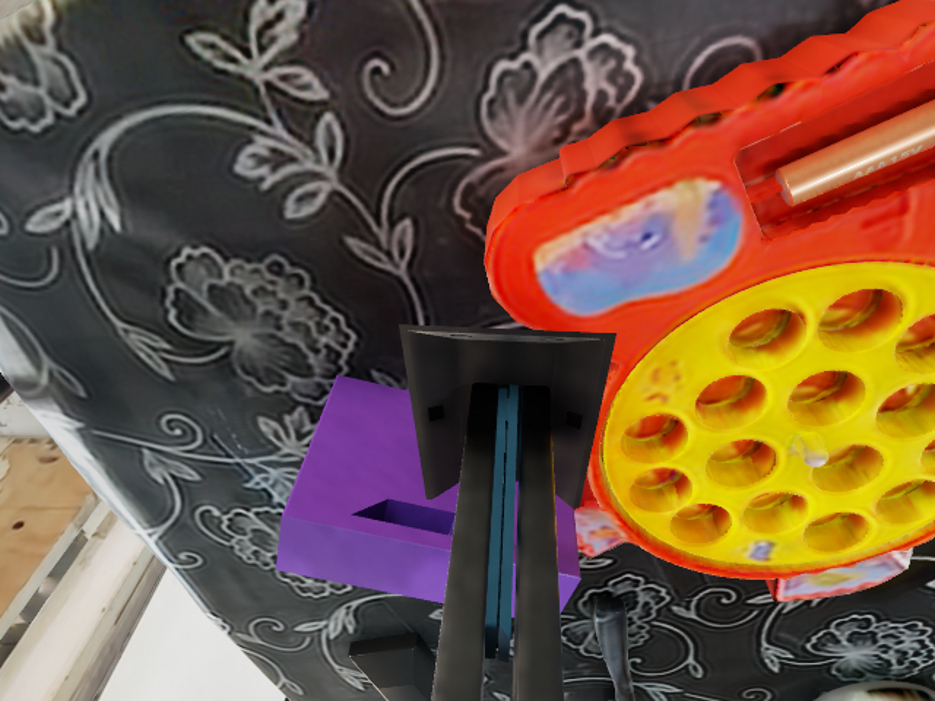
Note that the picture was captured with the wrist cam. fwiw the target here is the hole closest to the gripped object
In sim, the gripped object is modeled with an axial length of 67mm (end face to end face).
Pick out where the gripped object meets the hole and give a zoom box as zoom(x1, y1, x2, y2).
zoom(250, 161, 790, 701)
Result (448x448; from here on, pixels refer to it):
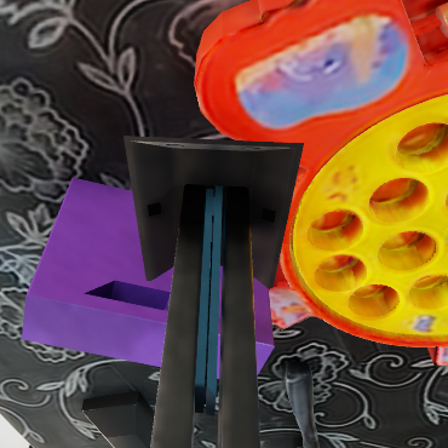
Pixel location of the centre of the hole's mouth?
(141, 295)
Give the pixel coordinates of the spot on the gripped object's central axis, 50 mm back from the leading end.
(212, 174)
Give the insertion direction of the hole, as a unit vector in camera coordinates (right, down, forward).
[-0.24, 0.79, 0.57]
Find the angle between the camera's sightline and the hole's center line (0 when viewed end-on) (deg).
39 degrees
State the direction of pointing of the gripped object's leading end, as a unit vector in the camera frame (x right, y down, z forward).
[0.03, 0.68, 0.73]
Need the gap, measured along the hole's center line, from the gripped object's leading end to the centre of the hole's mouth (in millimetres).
28 mm
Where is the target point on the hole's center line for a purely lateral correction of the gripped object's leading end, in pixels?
(157, 244)
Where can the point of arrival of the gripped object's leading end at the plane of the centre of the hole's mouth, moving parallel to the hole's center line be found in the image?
(188, 324)
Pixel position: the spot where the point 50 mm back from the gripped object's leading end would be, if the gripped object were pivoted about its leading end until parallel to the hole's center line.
(258, 153)
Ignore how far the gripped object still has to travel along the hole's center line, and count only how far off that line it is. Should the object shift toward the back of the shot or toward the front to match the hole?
Toward the back
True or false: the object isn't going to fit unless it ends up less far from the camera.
False
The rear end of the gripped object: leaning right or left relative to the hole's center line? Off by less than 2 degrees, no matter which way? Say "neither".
Left
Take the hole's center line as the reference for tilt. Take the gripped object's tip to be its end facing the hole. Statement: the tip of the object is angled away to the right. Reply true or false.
true
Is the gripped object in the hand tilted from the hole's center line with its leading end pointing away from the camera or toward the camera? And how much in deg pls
Away, 15 degrees
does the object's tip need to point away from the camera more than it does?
no
